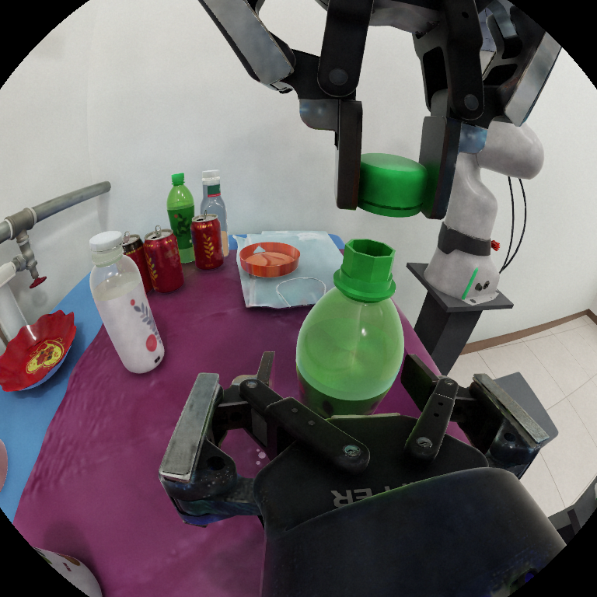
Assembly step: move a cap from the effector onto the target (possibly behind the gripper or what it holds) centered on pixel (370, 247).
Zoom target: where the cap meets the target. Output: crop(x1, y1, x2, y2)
crop(300, 130, 460, 290)
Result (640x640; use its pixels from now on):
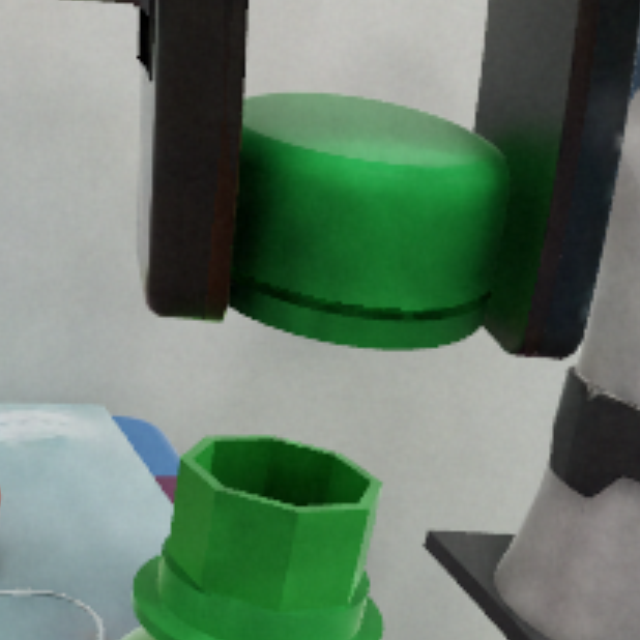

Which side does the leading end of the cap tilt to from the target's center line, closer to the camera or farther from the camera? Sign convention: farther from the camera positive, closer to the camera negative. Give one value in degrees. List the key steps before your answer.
If it were straight, the cap would be seen about 81° from end-on
It's seen about 67° from end-on
Its rear end leans 81 - 67 = 14° closer to the camera, so its leading end points farther from the camera
Answer: 14

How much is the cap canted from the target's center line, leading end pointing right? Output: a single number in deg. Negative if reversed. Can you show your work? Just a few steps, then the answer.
Leading end at (342, 280)
10 mm back along its center line: (354, 187)
If it were straight, that would be at (355, 183)
The difference has a component of 1.4 px left
At about 10.34 px/mm, that's 1.4 / 10.34 = 0.1 mm
Its rear end leans asin(0.1 / 10) = 1° that way, so its leading end points right
Answer: 1

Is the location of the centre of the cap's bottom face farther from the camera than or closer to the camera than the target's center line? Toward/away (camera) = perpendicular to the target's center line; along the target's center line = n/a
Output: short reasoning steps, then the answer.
Leading end at (342, 280), target at (283, 469)
Gap along the axis ≈ 24.7 mm
Pushed straight on, it lands at (305, 503)
Its miss has a component of 28.3 px closer to the camera
Scale that way ≈ 3.12 px/mm
Offset = 28.3 / 3.12 = 9.1 mm
Answer: closer

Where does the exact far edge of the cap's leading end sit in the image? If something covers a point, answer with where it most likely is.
(347, 230)

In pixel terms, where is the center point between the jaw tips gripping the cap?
(349, 307)

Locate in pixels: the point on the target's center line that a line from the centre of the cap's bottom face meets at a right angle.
(315, 262)
